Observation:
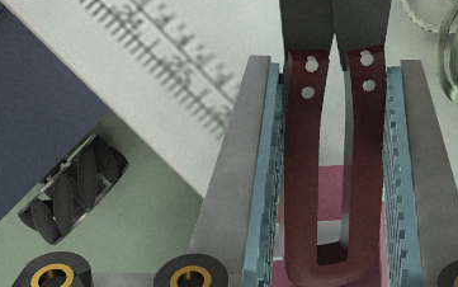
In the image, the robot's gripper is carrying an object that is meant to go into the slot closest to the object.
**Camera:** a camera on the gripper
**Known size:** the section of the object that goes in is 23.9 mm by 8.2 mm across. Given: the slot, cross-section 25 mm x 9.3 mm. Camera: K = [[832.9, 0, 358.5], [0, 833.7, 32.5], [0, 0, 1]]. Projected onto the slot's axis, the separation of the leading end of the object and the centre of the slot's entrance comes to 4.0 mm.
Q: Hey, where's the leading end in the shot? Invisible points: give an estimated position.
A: (327, 276)

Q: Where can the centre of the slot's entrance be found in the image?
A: (305, 240)

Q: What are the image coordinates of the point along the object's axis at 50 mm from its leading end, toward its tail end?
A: (333, 116)

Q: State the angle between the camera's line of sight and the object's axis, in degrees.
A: 44°

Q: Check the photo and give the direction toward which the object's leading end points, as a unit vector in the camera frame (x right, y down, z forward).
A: [-0.04, 0.87, 0.49]

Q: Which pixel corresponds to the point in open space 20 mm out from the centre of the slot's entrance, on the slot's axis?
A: (296, 200)

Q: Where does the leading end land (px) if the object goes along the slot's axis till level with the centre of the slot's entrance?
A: (329, 284)

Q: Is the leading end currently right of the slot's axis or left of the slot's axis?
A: right

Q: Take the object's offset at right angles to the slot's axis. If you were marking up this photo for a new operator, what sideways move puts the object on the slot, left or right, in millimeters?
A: Left, 3.8 mm

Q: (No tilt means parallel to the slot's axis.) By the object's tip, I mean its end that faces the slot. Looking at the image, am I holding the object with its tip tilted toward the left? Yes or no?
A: Yes

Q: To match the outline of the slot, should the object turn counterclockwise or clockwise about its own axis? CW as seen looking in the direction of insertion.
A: clockwise

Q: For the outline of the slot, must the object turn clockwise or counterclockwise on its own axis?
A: clockwise

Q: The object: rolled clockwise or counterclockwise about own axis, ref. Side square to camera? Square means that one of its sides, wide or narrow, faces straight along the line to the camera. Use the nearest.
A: counterclockwise

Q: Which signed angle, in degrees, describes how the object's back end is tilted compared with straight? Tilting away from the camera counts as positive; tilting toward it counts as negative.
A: +16°

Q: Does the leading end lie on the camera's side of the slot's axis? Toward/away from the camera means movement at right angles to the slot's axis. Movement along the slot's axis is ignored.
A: yes

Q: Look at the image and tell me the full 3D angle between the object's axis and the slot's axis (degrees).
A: 18°
